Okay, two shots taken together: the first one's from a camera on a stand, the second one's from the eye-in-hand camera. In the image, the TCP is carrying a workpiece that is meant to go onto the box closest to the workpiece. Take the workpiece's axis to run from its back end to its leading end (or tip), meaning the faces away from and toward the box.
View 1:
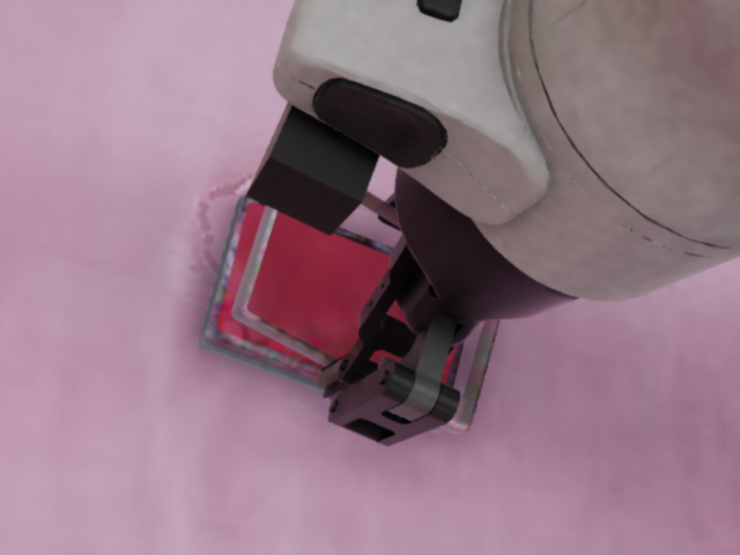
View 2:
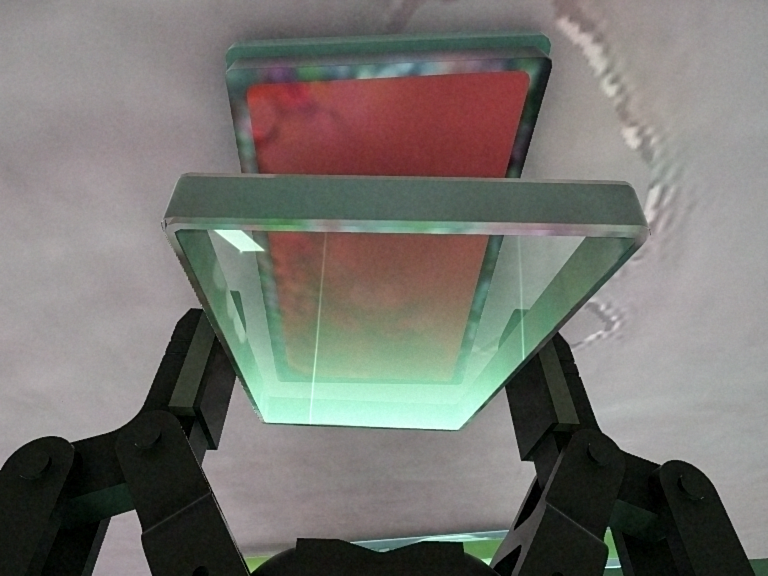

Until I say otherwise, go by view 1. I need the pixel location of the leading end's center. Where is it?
(372, 297)

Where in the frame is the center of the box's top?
(346, 306)

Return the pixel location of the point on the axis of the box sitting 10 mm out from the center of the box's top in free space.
(351, 299)

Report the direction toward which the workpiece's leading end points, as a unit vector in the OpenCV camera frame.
[-0.53, 0.19, 0.83]

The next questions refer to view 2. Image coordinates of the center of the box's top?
(376, 268)

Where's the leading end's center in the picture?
(375, 334)

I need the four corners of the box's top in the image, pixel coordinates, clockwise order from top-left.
(210, 43), (557, 60), (462, 386), (277, 383)

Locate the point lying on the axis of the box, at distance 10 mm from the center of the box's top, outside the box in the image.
(376, 290)

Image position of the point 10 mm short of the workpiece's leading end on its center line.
(375, 367)

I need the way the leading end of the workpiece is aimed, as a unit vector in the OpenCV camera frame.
[0.01, -0.85, 0.53]

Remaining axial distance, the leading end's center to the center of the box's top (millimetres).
21.7 mm

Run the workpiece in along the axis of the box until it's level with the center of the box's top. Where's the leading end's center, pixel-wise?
(375, 284)

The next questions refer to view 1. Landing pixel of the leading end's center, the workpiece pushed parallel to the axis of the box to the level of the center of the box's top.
(358, 310)

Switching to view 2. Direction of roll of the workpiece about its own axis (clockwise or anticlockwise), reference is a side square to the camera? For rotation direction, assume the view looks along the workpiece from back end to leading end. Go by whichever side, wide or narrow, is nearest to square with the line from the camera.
Clockwise

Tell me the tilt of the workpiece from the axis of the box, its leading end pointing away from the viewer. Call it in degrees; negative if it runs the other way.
-16

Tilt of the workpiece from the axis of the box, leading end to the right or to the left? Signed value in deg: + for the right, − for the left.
2

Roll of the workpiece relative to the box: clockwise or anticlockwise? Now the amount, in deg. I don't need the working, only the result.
Clockwise, 3°

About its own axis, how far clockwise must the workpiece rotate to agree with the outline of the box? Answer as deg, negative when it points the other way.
-3

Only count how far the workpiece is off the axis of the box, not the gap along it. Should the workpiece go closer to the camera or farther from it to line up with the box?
Closer

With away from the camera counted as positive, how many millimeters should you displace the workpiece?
-6.5 mm
